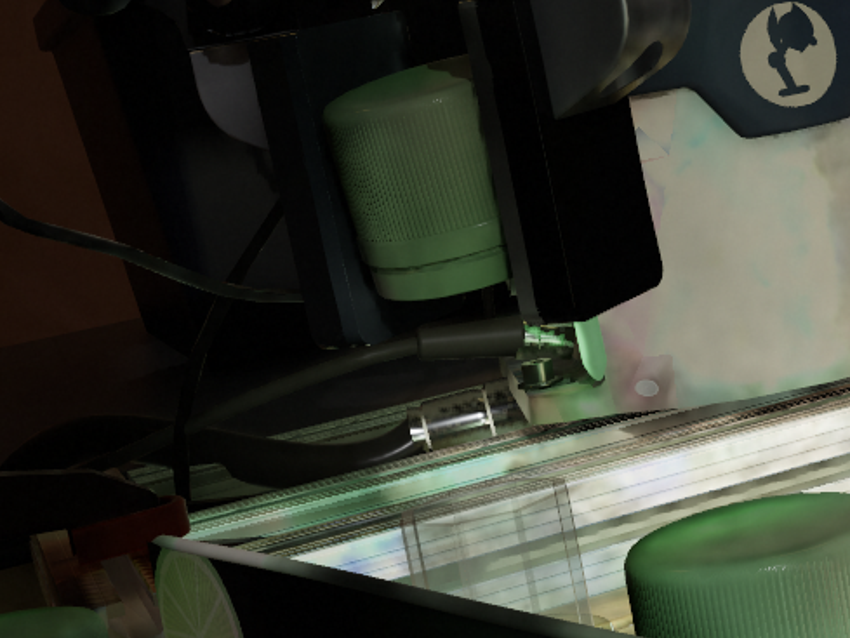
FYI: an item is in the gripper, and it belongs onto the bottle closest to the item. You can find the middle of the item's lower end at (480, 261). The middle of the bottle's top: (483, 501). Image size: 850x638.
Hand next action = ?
Swing the item's upper end 6° to the right and 9° away from the viewer, pivoting on its leading end. Shift the item 5.0 mm to the left and 7.6 mm toward the viewer. Then slide it straight on.
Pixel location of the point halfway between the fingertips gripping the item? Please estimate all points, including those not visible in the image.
(492, 317)
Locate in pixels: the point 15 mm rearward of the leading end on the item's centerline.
(443, 142)
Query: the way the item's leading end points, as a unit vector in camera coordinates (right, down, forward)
[0.24, 0.93, 0.27]
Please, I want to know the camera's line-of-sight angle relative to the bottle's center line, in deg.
78
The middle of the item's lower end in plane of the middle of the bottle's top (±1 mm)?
No
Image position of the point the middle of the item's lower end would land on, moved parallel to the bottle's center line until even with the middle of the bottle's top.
(523, 479)
